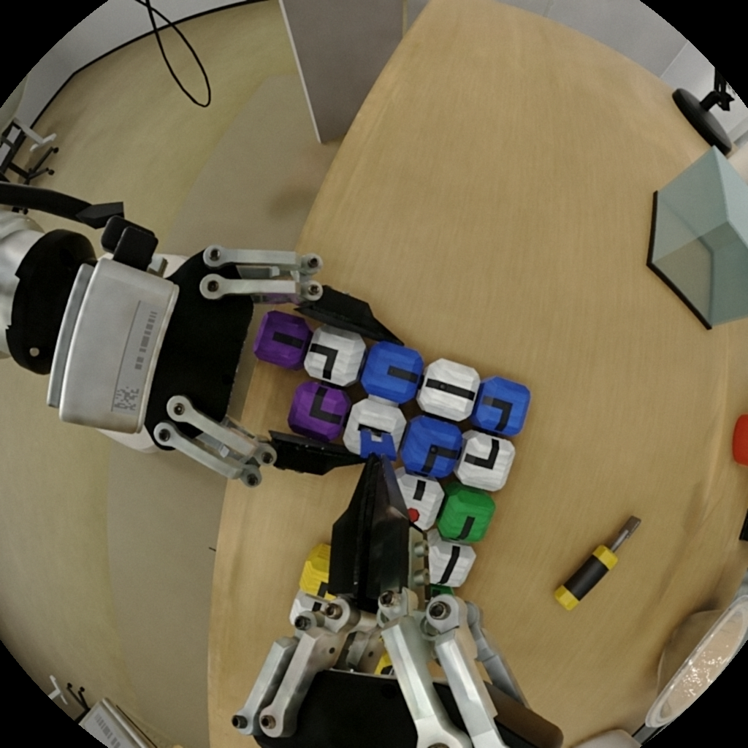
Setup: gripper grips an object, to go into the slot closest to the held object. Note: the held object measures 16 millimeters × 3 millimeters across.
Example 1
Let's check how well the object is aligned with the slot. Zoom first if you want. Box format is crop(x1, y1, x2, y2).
crop(330, 390, 430, 490)
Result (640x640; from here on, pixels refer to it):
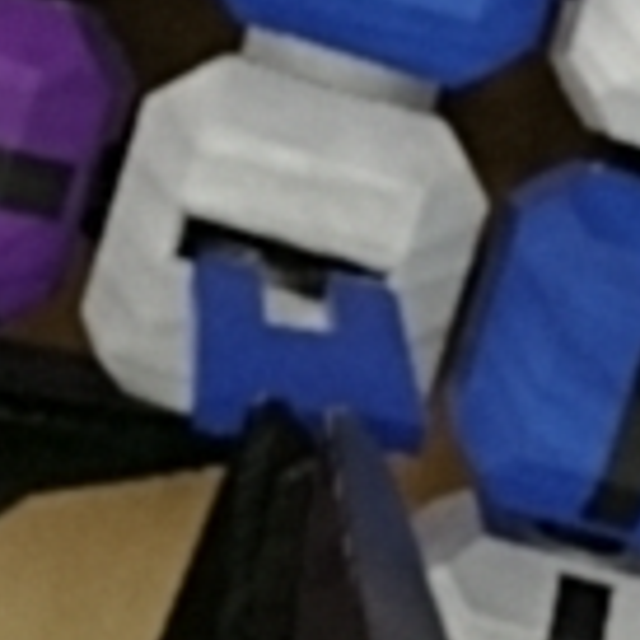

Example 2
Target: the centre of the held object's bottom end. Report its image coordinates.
(290, 272)

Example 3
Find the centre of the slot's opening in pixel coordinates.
(280, 266)

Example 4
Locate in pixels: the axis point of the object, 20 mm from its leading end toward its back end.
(308, 410)

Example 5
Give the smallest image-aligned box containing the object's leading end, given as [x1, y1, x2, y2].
[191, 247, 388, 297]

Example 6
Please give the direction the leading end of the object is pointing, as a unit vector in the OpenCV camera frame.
[-0.06, -0.31, 0.95]

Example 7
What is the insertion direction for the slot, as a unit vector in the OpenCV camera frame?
[0.04, 0.07, 1.00]

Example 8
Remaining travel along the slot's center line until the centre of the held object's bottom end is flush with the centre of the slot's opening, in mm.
Can't tell exactly when looking along the axis: about 0 to 7 mm. A side view would settle it.

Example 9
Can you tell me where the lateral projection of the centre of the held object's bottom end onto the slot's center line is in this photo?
(278, 270)

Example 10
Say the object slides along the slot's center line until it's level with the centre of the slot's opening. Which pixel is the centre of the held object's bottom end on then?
(291, 268)

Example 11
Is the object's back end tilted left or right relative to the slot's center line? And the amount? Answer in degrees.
Right, 5 degrees

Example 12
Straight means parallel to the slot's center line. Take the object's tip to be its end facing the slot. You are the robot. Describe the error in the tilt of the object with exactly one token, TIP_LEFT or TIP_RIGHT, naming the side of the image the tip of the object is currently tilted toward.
TIP_LEFT

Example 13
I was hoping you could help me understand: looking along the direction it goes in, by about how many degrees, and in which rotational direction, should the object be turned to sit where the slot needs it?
6° clockwise

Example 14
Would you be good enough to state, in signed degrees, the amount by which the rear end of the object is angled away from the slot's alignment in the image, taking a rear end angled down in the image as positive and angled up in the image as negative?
+22°

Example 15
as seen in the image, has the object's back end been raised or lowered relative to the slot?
it's been lowered.
